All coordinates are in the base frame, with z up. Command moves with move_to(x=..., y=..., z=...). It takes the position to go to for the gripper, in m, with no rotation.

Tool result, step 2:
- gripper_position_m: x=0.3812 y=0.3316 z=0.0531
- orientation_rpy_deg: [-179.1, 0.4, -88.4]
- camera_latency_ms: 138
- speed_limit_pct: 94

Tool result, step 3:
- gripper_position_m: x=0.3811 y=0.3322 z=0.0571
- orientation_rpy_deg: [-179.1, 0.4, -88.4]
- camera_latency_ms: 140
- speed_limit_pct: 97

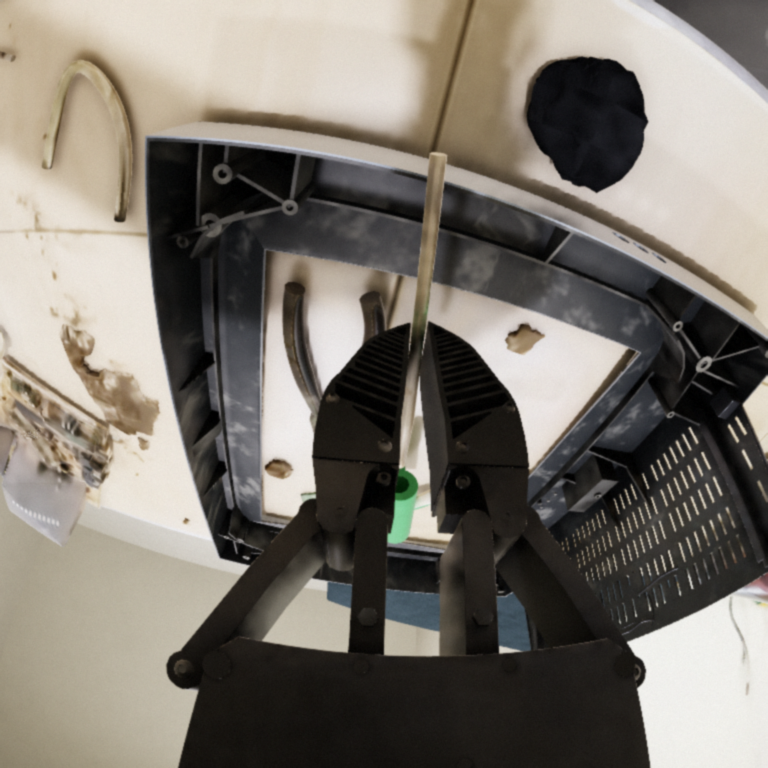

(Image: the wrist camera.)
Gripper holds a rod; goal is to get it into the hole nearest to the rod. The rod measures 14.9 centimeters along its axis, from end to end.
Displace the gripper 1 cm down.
move_to(x=0.3811, y=0.3322, z=0.0471)
